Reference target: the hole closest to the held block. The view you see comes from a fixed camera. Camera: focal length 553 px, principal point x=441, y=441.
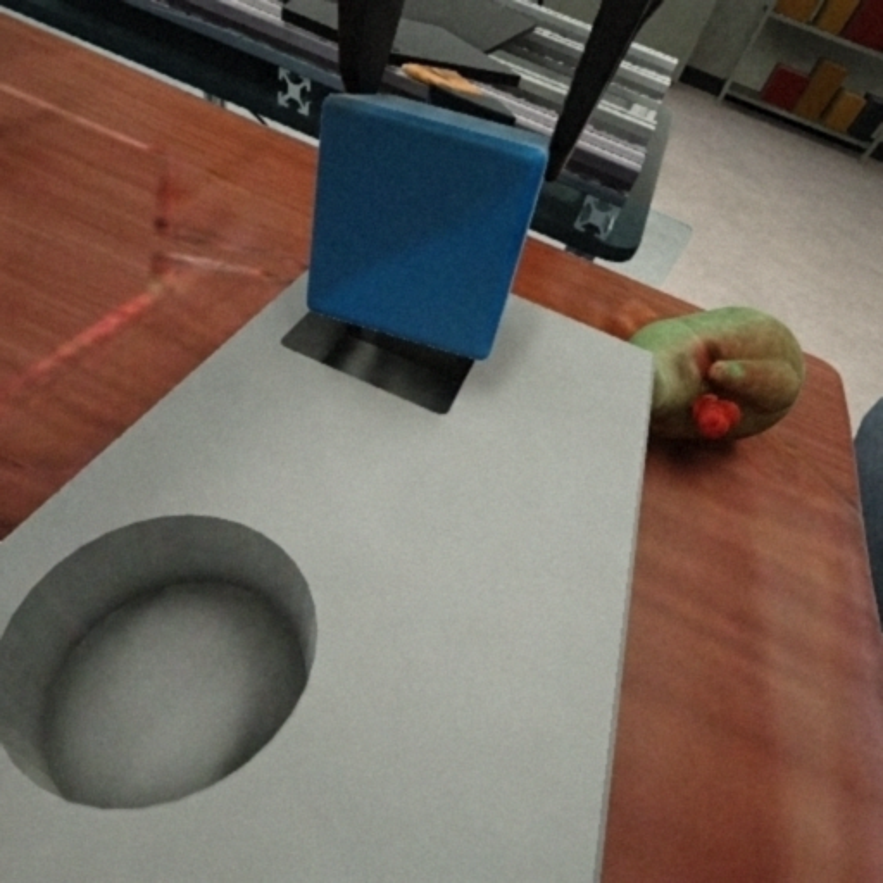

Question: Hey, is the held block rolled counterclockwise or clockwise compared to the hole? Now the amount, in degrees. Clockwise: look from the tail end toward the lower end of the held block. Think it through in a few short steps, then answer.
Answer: Across its lower end, its midline runs from x=336, y=285 to x=497, y=331
Matched to the hole, that would run from x=339, y=283 to x=496, y=334
So it's rolled about 5° counterclockwise
Final answer: counterclockwise, 5°
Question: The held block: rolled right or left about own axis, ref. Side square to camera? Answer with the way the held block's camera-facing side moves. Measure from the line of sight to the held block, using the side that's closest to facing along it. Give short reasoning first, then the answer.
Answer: Across its lower end, its midline runs from x=336, y=285 to x=497, y=331
Square to the camera, that would run from x=332, y=289 to x=498, y=326
So it's rolled about 10° left
Final answer: left
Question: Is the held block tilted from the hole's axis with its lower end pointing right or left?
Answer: right
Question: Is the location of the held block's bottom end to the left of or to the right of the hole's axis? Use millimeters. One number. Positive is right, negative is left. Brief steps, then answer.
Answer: Lower end at x=416, y=308, hole at x=395, y=332
Gap along the axis ≈ 5.9 mm
Pushed straight in, it lands at x=409, y=333
Its miss has a component of 13.9 px right
Scale that way ≈ 5.28 px/mm
Offset = 13.9 / 5.28 = 2.6 mm
Final answer: 2.6
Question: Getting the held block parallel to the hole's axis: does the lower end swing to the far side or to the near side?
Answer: far side
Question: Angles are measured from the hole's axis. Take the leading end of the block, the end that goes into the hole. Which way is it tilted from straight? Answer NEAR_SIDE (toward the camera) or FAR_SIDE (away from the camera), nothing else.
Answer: NEAR_SIDE
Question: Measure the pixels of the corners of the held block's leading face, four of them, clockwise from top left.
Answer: x=302, y=312, x=362, y=264, x=506, y=304, x=486, y=366
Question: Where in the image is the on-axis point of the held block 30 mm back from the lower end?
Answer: x=453, y=125
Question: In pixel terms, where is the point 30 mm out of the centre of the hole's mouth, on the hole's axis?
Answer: x=432, y=175
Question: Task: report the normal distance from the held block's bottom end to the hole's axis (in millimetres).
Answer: 2.7 mm
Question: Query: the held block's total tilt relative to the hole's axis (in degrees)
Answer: 14°
